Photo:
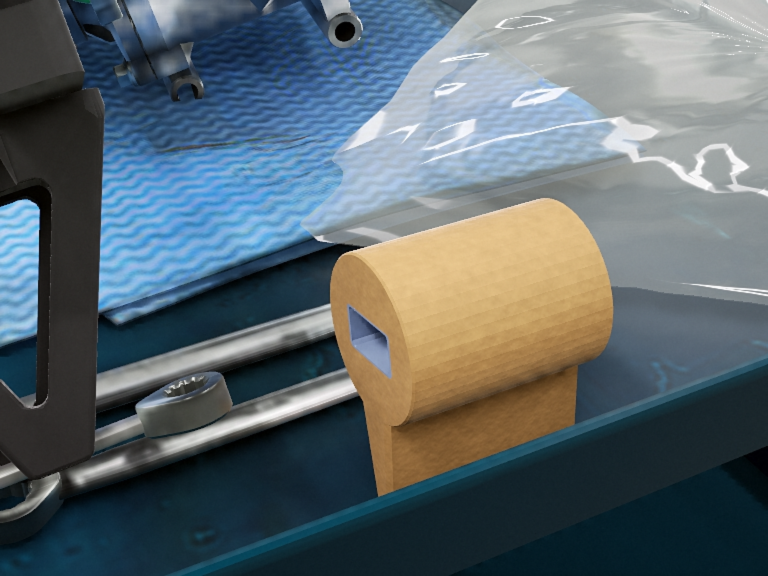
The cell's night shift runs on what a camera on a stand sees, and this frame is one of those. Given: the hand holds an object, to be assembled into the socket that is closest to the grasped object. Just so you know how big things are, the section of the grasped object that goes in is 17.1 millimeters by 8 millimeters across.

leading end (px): [227, 388]
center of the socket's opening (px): [368, 340]
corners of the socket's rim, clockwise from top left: [348, 305], [386, 336], [390, 377], [352, 344]
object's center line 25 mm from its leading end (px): [121, 430]
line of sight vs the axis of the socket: 69 deg
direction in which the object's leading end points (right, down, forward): [0.90, -0.35, 0.25]
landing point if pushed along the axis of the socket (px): [366, 345]
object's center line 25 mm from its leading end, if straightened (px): [120, 422]

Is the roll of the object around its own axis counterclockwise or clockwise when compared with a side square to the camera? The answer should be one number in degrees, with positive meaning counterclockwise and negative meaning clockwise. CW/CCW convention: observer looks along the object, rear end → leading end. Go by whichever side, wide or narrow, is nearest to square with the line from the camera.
-17

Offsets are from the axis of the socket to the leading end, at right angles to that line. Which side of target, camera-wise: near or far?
Far.

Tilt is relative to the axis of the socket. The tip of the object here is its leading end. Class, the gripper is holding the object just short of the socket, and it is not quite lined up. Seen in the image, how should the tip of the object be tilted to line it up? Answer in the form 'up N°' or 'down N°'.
down 4°

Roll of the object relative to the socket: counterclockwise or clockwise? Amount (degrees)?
counterclockwise, 14 deg

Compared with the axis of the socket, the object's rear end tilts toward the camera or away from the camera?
away

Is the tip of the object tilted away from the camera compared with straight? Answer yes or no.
no
